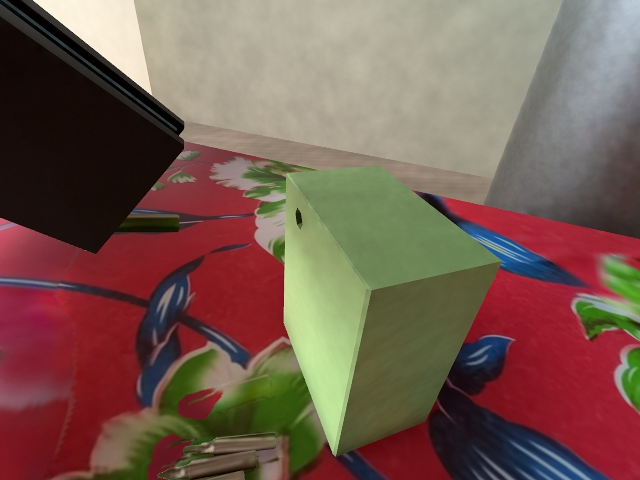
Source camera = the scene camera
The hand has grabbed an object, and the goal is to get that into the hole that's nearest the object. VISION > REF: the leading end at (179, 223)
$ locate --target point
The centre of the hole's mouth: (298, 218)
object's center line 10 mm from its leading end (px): (132, 222)
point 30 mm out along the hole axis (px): (182, 234)
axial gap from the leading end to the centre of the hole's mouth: 30.4 mm
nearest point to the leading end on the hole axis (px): (181, 234)
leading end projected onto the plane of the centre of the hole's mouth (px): (298, 208)

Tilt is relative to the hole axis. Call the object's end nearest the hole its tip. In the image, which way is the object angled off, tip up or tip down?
Tip down

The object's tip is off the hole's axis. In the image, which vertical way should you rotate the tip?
Up

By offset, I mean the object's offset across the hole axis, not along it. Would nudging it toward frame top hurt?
Yes
